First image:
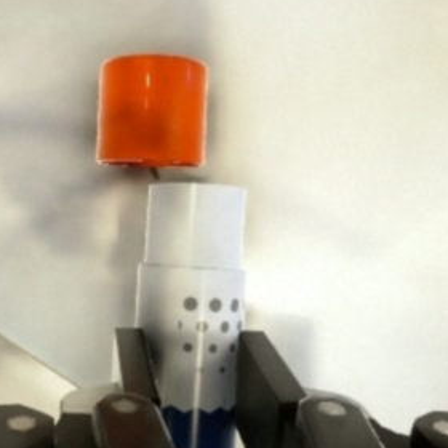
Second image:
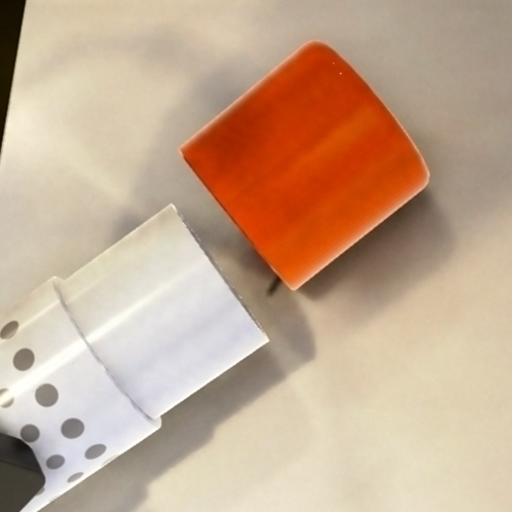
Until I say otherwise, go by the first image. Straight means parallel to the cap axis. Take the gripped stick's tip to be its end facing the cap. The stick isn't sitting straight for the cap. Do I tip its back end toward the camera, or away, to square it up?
Away
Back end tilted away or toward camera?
toward
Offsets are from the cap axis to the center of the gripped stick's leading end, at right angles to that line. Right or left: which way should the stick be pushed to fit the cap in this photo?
It should be pushed to the left.
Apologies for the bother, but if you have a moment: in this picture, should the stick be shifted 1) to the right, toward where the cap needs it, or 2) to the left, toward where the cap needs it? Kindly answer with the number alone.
2
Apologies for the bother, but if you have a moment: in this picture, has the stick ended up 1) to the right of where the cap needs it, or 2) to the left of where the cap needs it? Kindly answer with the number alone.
1
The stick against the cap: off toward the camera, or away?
toward the camera
